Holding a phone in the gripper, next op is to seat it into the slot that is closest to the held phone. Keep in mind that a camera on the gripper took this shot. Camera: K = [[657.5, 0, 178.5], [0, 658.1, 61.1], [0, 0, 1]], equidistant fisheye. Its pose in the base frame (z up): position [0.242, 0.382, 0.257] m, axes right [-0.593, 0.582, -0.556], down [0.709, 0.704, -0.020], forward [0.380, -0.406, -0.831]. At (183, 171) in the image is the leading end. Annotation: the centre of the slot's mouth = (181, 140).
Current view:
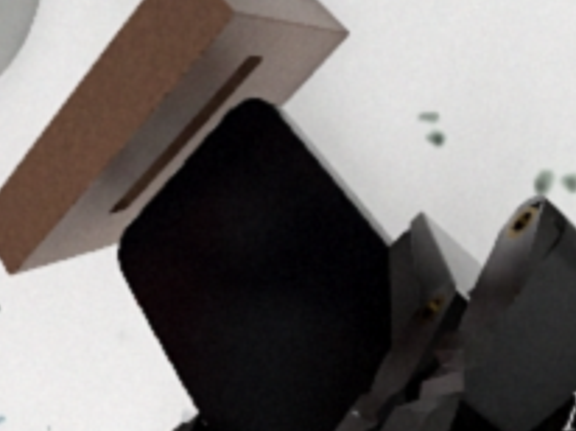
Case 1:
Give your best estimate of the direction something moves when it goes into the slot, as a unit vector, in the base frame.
[0.00, -1.00, 0.00]
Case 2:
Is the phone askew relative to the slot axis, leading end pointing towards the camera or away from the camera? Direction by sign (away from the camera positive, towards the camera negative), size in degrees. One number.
16
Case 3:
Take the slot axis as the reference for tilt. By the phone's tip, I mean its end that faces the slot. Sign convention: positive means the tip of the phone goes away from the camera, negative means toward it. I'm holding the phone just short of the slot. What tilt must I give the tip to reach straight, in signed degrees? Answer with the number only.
-16
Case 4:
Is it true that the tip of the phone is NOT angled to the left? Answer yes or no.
yes
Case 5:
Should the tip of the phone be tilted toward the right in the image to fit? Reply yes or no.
no
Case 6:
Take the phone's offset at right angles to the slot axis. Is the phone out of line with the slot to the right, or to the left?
left
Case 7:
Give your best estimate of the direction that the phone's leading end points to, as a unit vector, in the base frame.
[0.08, -0.96, -0.28]
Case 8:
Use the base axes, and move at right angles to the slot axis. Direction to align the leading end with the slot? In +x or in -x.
-x
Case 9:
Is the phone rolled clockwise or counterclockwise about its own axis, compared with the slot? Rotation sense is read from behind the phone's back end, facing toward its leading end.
clockwise
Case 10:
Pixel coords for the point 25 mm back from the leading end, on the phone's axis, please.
(221, 229)
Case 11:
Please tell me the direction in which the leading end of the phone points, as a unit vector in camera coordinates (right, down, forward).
[-0.45, -0.61, 0.65]
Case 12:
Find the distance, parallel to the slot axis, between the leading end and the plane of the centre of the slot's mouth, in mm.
8.9 mm
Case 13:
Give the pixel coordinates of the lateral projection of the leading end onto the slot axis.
(197, 161)
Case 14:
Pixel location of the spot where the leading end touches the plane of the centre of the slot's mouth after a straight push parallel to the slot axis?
(167, 151)
